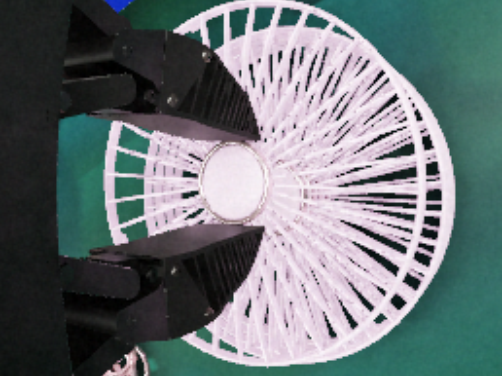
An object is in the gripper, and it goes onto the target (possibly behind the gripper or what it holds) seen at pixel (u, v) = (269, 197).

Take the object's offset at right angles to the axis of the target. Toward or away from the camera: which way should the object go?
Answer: Toward the camera

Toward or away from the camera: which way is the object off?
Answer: Away from the camera

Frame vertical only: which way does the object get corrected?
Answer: Toward the bottom

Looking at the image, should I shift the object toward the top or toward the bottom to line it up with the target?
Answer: Shift it toward the bottom of the image.

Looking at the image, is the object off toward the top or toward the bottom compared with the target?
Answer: It's off toward the top of the image.
